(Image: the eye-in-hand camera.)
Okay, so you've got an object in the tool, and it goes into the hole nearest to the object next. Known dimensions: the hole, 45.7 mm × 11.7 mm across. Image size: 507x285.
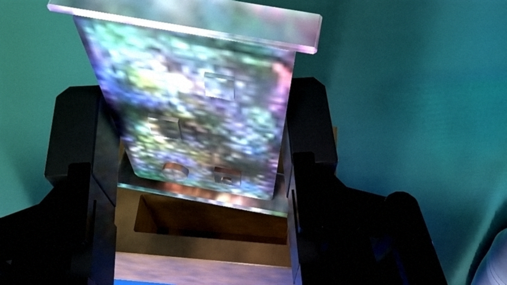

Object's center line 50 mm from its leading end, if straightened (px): [183, 70]
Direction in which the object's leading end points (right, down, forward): [-0.03, 0.47, 0.88]
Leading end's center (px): [206, 182]
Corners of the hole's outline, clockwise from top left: [140, 193], [293, 206], [291, 245], [133, 231]
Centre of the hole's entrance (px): [214, 219]

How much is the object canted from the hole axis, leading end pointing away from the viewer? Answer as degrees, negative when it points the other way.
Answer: -1

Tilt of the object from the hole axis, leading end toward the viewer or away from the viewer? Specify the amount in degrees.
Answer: Toward, 1°

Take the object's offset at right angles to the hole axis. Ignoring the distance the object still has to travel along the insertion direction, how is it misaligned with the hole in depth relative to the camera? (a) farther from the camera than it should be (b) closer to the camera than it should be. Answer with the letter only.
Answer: a

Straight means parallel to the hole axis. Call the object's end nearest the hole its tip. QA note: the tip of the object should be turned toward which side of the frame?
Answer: Right

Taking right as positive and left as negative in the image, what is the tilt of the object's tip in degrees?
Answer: -2°
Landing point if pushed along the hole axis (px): [212, 214]

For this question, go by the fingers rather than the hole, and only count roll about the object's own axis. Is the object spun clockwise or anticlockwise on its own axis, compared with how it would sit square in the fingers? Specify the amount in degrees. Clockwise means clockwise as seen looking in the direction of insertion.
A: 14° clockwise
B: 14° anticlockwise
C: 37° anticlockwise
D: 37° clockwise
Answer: A

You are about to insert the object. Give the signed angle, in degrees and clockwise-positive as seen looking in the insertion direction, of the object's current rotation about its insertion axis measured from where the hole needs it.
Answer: +5°

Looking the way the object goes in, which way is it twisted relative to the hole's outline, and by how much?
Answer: Clockwise, 5°
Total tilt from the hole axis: 2°
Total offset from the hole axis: 1.6 mm
